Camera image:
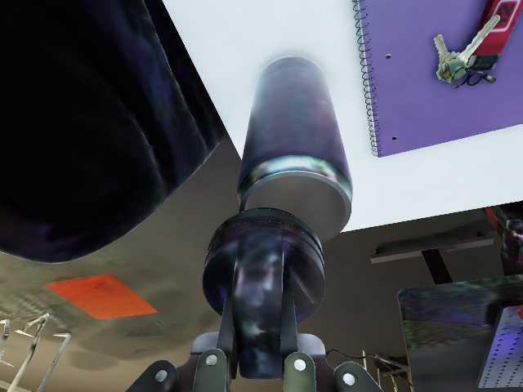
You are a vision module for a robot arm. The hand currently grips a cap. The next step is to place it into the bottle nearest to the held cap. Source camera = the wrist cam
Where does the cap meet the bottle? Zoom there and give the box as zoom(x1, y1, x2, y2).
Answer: zoom(150, 90, 450, 390)
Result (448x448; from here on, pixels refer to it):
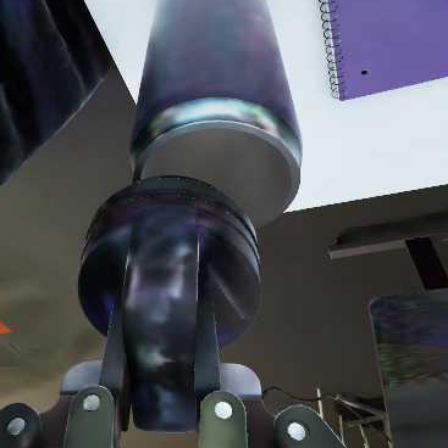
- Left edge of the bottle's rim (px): (140, 184)

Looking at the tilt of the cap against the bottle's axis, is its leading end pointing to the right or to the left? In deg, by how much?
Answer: Left, 0.7 degrees
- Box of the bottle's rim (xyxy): [140, 128, 292, 231]

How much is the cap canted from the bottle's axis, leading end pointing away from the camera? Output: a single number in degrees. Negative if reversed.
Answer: +14.6

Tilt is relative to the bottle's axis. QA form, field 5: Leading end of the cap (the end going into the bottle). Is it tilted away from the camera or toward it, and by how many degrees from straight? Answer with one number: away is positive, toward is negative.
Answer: 14.6°
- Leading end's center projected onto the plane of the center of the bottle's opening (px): (173, 210)
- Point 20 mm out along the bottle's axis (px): (215, 219)

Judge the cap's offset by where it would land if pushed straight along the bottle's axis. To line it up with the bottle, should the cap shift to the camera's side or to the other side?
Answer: the camera's side
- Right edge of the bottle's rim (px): (291, 187)
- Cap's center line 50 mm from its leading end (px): (166, 324)
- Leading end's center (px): (172, 238)
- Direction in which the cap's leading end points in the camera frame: [0.06, -0.48, 0.88]
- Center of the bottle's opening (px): (215, 185)
